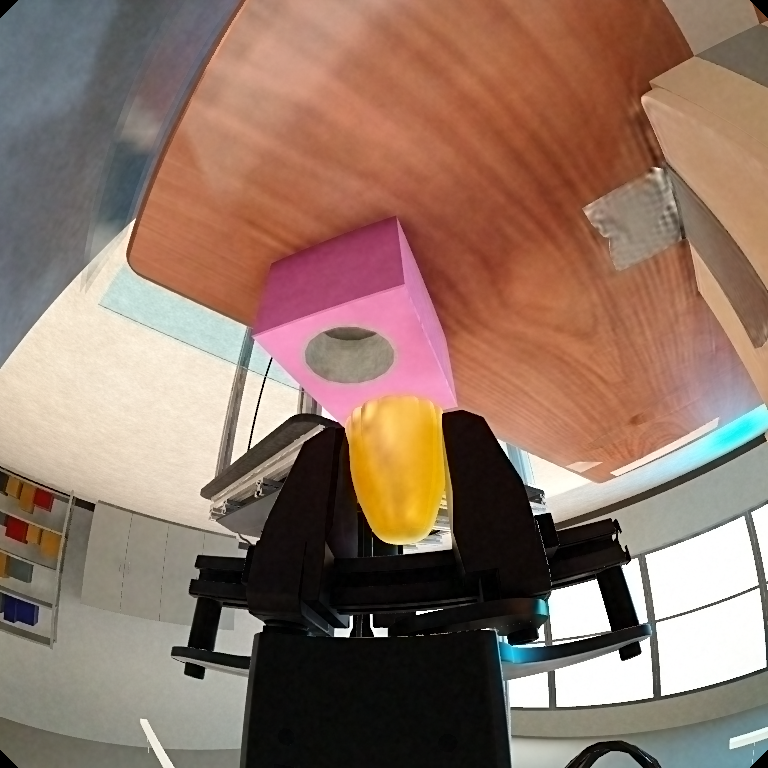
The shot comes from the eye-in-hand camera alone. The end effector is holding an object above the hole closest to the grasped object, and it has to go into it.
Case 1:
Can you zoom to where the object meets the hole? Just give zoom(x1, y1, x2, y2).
zoom(240, 250, 560, 570)
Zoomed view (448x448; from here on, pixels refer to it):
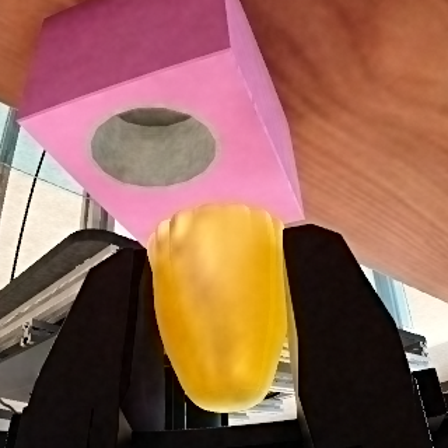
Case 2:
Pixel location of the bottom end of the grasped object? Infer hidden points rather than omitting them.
(216, 243)
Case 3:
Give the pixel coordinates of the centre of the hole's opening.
(152, 151)
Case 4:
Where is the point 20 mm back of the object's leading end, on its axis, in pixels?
(222, 327)
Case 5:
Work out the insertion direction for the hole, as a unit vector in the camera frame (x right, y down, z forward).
[-0.04, -0.83, 0.56]
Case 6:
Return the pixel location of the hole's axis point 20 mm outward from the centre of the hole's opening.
(151, 218)
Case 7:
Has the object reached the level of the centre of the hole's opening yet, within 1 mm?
No
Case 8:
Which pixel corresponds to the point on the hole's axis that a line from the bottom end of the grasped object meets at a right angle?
(150, 251)
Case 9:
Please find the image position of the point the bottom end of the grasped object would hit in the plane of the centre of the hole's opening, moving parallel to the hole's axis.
(210, 142)
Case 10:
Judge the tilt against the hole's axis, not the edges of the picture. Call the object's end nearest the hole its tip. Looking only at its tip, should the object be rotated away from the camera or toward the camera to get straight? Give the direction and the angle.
Toward the camera, 4.9°
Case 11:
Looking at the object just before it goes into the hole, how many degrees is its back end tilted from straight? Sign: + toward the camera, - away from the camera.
+4.9°
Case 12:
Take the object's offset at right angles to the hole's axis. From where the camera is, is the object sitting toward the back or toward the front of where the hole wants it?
front
